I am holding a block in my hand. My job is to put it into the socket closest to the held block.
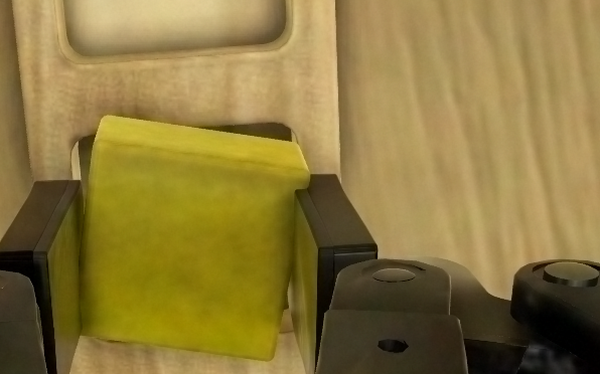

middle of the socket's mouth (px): (190, 236)
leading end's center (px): (186, 219)
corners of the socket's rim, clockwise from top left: (68, 135), (300, 120), (307, 332), (88, 343)
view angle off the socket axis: 15.6°
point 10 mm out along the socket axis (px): (190, 252)
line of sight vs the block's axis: 18.4°
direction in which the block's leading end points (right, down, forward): [0.03, -0.35, 0.94]
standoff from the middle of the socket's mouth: 15.6 mm
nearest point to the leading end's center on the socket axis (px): (190, 261)
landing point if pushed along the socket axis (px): (187, 196)

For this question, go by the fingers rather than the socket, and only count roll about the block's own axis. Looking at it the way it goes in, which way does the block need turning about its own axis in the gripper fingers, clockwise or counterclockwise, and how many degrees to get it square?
10.0° counterclockwise

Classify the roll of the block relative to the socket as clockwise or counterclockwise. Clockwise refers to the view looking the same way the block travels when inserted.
clockwise

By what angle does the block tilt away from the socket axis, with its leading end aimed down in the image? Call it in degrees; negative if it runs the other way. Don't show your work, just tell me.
-3.6

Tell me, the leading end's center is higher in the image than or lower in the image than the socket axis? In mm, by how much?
7.2 mm higher

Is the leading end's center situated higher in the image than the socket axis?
yes

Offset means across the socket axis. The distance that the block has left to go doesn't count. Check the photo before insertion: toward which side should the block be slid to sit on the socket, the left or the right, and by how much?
The right, 0.6 mm
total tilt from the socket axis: 3.6°
